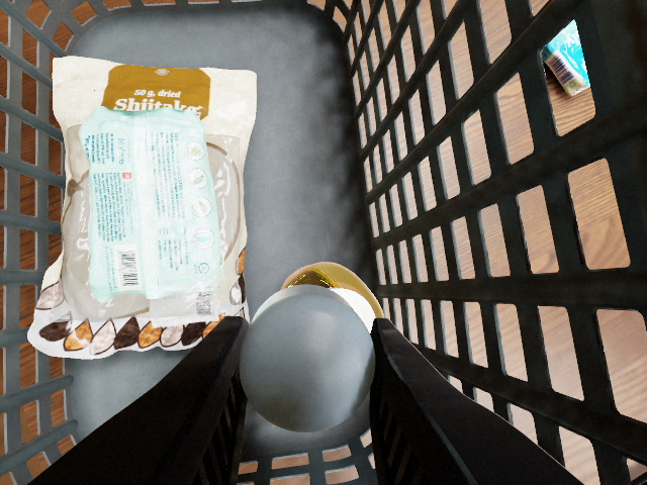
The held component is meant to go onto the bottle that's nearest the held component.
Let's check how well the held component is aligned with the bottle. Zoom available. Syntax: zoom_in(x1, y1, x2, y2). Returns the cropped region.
zoom_in(170, 220, 400, 450)
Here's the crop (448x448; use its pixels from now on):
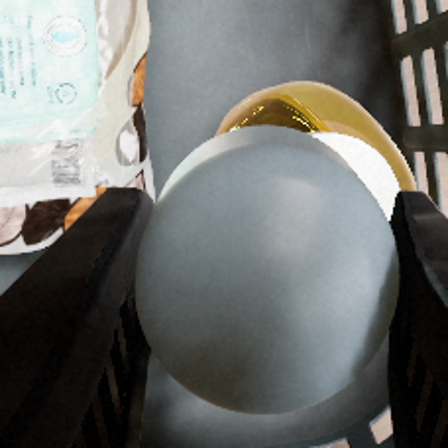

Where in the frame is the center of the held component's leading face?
(264, 236)

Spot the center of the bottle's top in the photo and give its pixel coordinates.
(329, 208)

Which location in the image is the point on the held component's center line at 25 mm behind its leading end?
(270, 292)

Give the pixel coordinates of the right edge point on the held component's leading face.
(374, 235)

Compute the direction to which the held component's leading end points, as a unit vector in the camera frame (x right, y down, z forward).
[-0.08, 0.02, 1.00]

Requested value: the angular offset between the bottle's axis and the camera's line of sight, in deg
8°

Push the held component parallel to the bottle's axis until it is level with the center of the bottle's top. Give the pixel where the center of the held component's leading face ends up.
(263, 219)

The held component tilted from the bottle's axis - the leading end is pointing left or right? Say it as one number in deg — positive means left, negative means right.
1

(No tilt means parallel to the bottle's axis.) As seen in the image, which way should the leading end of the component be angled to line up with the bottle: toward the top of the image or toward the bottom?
bottom

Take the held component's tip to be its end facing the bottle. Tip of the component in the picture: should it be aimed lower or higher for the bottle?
lower

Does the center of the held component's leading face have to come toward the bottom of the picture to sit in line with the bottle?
no

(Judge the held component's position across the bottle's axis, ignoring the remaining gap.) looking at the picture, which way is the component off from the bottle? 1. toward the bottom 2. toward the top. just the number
1

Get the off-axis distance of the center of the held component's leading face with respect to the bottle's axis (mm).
13 mm
